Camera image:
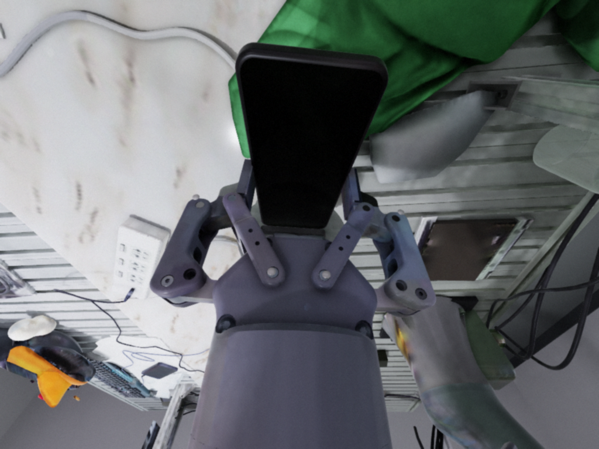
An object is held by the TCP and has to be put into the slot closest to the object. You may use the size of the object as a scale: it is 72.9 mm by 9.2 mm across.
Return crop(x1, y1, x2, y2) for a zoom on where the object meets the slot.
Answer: crop(150, 0, 480, 330)
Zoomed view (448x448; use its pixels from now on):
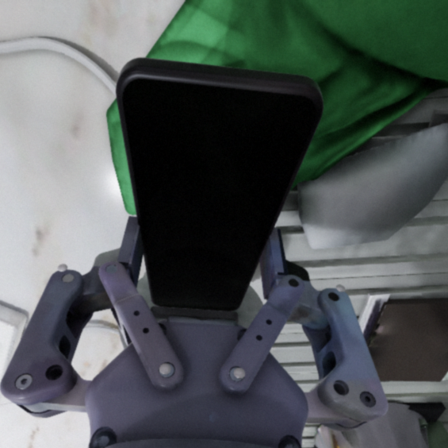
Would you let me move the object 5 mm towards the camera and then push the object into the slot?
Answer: No. Tilt the object's tail end 10° away from the camera, pivoting on its leading end. Then make that move, and guide it straight in.
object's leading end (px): [195, 305]
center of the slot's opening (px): [194, 314]
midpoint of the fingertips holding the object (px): [204, 225]
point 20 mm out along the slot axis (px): [195, 300]
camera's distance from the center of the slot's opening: 25.4 cm
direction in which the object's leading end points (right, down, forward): [-0.08, 0.44, 0.89]
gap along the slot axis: 8 mm
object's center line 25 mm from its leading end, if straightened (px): [197, 286]
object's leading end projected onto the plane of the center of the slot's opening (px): [195, 310]
